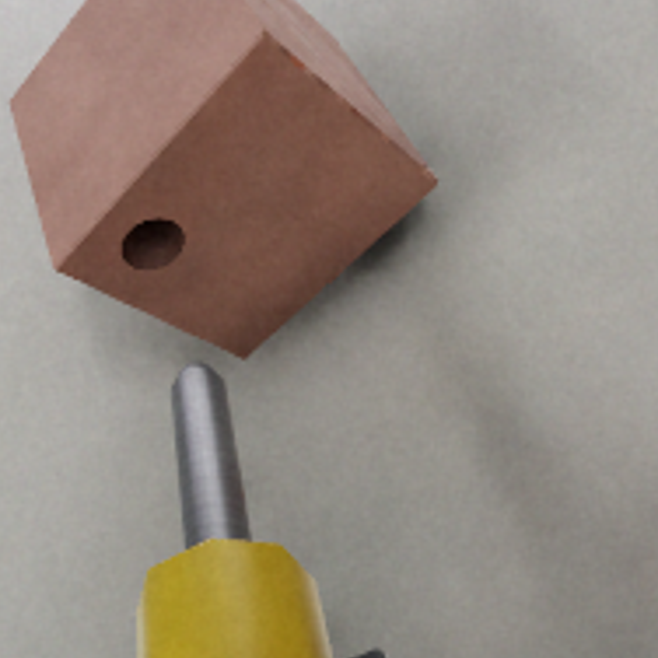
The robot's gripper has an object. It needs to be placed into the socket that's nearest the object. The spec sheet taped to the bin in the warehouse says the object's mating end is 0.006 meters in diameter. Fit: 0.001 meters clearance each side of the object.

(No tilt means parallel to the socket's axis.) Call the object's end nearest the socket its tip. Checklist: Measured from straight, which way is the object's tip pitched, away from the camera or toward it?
The tip is pitched 12° away from the camera.

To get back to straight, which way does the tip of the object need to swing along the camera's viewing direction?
Toward the camera

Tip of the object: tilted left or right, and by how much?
Right by 8°

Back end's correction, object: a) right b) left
a

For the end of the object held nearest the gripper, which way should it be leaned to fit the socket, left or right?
right
